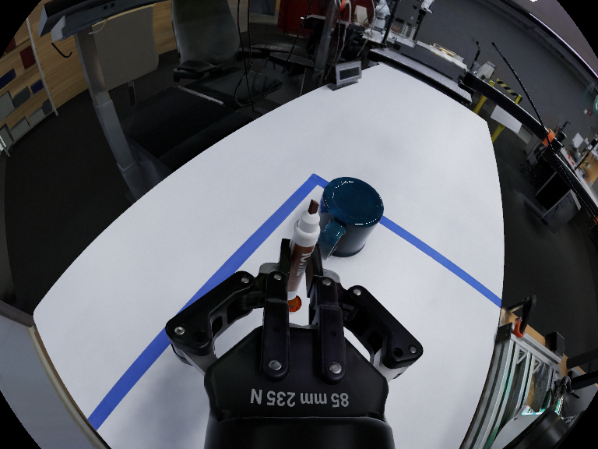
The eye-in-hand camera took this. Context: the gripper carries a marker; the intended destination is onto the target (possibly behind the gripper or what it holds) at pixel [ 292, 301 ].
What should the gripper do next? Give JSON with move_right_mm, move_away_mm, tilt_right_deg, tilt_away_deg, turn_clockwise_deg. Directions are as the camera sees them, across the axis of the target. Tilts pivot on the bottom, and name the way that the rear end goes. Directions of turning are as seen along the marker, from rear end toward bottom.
{"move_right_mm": 7.7, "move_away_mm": -5.7, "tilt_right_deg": 0, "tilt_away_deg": -10, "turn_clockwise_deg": 0}
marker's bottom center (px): x=287, y=291
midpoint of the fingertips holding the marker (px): x=298, y=251
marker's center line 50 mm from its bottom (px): x=296, y=262
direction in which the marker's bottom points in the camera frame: [-0.18, 0.68, 0.71]
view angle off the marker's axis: 28°
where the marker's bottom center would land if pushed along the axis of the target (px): x=287, y=293
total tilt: 10°
